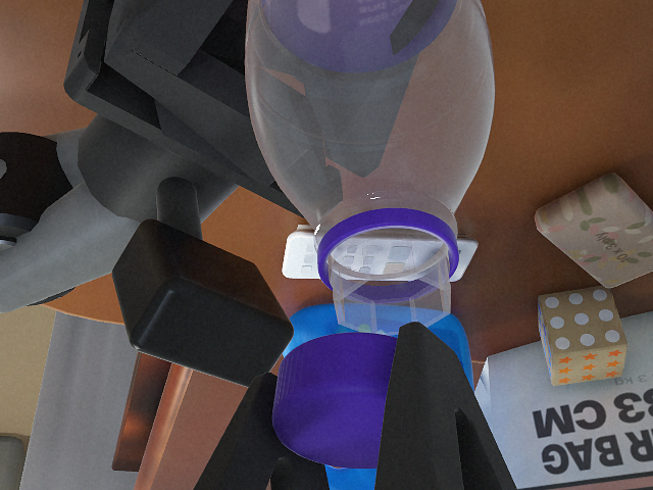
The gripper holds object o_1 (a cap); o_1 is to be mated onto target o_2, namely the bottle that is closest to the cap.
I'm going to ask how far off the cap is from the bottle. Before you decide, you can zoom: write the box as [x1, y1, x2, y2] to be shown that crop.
[180, 120, 510, 450]
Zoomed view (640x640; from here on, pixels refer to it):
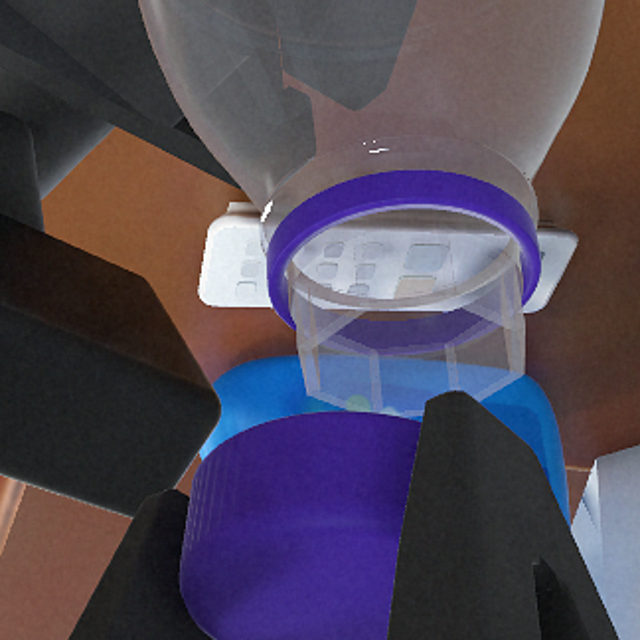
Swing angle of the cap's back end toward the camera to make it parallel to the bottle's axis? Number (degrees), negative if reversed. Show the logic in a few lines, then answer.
If it were straight, the cap would be seen about 64° from end-on
It's seen about 59° from end-on
Its back end leans 64 - 59 = 5° toward the camera, so its leading end points away from the camera
Answer: -5
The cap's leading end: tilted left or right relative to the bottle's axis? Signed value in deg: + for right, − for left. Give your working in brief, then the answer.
Leading end at (348, 499)
10 mm back along its center line: (346, 596)
If it were straight, that would be at (355, 600)
The difference has a component of 8.3 px left
At about 11.15 px/mm, that's 8.3 / 11.15 = 0.7 mm
Its back end leans asin(0.7 / 10) = 4° that way, so its leading end points right
Answer: 4
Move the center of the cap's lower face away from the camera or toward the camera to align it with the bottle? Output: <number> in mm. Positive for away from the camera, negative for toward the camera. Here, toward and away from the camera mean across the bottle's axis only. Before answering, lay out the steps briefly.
Leading end at (348, 499), bottle at (413, 362)
Gap along the axis ≈ 16.2 mm
Pushed straight on, it lands at (337, 351)
Its miss has a component of 17.0 px toward the camera
Scale that way ≈ 5.16 px/mm
Offset = 17.0 / 5.16 = 3.3 mm
Answer: 3.3
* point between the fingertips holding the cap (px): (333, 465)
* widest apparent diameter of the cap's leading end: 315 px
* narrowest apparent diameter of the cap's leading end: 166 px
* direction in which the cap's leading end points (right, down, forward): [0.04, -0.75, 0.66]
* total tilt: 7 degrees
